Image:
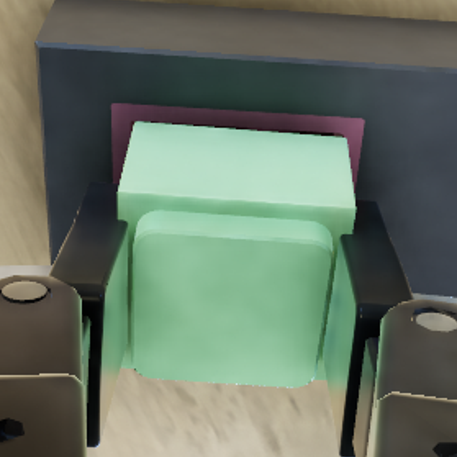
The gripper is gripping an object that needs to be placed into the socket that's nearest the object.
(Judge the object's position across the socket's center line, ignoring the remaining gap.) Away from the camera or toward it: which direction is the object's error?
Toward the camera.
